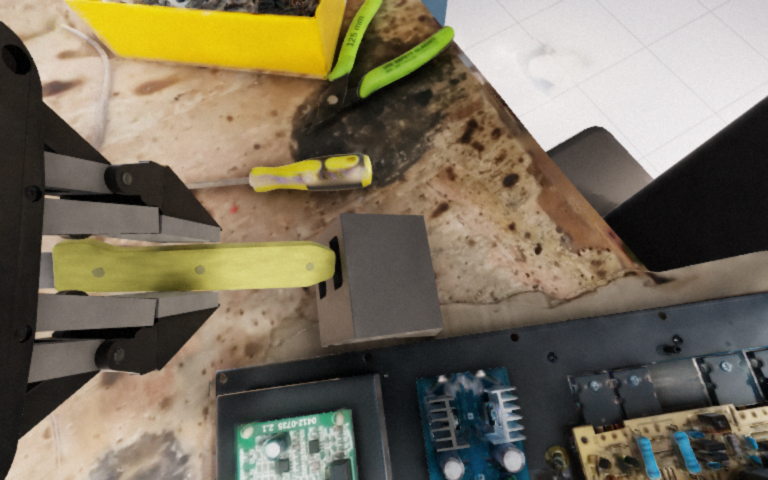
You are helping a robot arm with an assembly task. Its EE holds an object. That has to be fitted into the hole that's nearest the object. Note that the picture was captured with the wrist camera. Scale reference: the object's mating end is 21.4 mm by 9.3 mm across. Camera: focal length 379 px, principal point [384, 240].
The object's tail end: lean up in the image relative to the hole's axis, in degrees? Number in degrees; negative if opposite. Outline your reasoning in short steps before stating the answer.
Leading end at [333, 262]
50 mm back along its center line: [225, 265]
If it were straight, that would be at [225, 266]
The difference has a component of 1.1 px up in the image
At about 2.26 px/mm, that's 1.1 / 2.26 = 0.5 mm
Its tail end leans asin(0.5 / 50) = 1° that way, so its leading end points down in the image
Answer: +1

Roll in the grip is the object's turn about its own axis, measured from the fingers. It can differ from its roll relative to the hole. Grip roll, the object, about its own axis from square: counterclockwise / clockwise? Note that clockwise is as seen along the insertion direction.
clockwise

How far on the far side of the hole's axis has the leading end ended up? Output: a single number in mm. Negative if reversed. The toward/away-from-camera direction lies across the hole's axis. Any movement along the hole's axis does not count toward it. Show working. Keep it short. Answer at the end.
Leading end at [333, 262], hole at [336, 262]
Gap along the axis ≈ 1.2 mm
Pushed straight in, it lands at [335, 262]
Its miss has a component of 0.1 px away from the camera
Scale that way ≈ 0.67 px/mm
Offset = 0.1 / 0.67 = 0.1 mm
Answer: +0.1

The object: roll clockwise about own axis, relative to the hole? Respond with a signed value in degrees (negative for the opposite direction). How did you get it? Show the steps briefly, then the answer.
Across its leading end, its midline runs from [332, 276] to [334, 249]
Matched to the hole, that would run from [334, 276] to [332, 249]
So it's rolled about 29° clockwise
Answer: +29
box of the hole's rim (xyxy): [329, 235, 342, 290]
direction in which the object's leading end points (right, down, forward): [0.91, 0.00, 0.42]
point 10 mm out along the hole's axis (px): [316, 263]
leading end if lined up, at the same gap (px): [333, 262]
